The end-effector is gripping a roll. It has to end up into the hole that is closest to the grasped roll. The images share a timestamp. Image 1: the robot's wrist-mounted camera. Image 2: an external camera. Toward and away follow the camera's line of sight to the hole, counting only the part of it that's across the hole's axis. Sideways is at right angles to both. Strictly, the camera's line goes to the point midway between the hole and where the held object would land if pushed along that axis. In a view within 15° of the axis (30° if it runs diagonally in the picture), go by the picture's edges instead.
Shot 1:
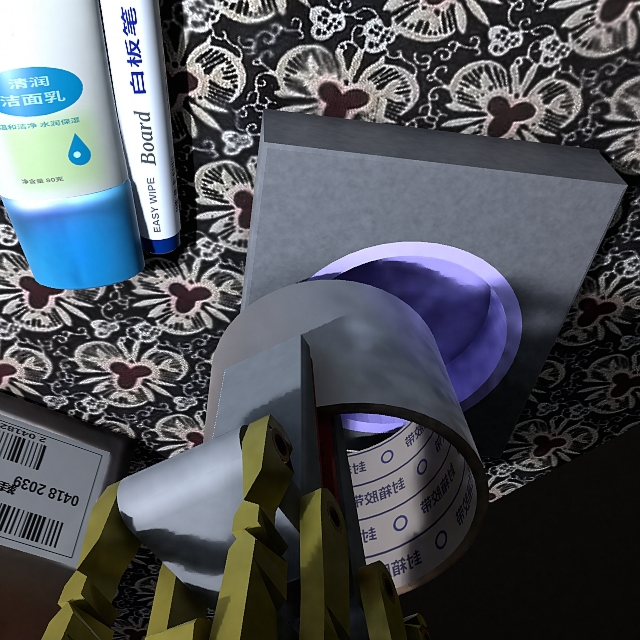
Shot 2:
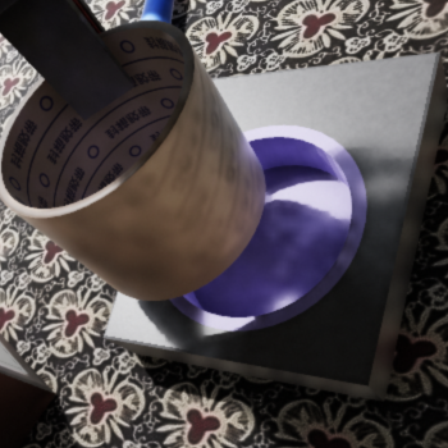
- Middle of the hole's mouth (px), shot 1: (397, 348)
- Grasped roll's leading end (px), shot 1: (327, 378)
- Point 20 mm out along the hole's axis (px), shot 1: (407, 385)
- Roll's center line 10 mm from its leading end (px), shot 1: (329, 397)
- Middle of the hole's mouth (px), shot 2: (250, 224)
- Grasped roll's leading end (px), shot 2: (174, 213)
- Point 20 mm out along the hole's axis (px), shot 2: (230, 201)
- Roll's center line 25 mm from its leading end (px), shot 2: (143, 178)
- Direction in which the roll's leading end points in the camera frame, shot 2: [0.50, 0.39, 0.77]
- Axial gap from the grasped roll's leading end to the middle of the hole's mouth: 15.3 mm
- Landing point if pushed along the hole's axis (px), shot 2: (191, 229)
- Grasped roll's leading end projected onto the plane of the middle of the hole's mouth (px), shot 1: (323, 349)
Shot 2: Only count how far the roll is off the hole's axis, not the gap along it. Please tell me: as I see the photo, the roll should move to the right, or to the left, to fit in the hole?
To the right
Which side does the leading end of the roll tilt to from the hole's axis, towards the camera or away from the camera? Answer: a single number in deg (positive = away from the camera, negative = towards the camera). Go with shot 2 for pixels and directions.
-4
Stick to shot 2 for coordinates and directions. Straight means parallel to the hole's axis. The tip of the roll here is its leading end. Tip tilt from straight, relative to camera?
4° toward the camera.
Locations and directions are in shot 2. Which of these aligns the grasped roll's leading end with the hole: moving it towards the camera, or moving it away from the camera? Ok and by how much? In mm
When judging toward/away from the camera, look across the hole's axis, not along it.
19.6 mm towards
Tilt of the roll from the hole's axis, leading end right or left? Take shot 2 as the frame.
Left
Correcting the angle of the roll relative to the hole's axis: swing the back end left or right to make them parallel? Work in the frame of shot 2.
Left
